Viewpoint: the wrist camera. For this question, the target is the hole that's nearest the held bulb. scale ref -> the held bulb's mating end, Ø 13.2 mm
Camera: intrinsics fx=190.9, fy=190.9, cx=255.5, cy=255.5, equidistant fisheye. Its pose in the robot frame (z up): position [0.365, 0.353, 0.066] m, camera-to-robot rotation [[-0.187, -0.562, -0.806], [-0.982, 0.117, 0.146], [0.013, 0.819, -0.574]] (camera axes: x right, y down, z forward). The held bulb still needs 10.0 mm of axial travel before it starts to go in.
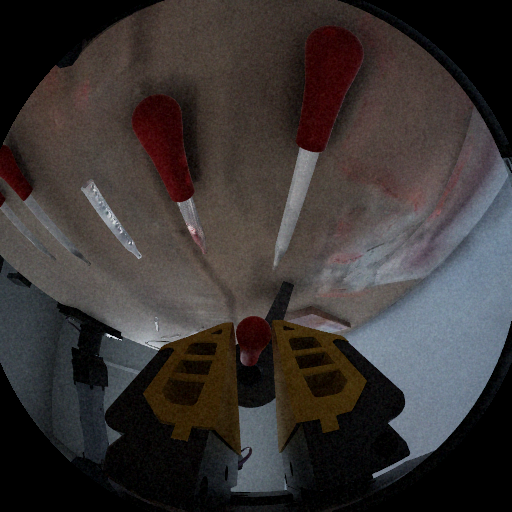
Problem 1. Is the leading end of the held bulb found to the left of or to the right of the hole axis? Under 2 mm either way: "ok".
ok
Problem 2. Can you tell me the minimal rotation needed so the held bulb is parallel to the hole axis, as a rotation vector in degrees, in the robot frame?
[-4, -15, 2]
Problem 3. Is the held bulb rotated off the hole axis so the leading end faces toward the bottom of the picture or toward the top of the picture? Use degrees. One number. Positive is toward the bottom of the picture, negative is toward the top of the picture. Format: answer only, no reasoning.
16
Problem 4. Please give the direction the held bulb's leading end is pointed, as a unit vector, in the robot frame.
[-0.92, 0.27, 0.27]
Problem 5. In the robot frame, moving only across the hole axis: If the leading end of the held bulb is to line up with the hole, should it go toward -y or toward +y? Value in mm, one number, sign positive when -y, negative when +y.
1
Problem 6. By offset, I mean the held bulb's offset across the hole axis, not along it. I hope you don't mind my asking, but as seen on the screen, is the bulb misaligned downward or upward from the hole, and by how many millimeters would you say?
Upward, 10 mm
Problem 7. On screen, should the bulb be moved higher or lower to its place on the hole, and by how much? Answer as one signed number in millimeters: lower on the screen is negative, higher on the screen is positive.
-10 mm
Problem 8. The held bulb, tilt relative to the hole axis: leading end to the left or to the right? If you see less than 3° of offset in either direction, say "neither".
neither
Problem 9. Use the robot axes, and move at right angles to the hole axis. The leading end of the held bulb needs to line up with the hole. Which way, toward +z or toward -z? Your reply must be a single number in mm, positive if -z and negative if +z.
-10
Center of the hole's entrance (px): [250, 375]
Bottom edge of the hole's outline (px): [250, 388]
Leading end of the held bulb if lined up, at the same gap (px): [250, 375]
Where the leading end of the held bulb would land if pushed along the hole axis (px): [248, 359]
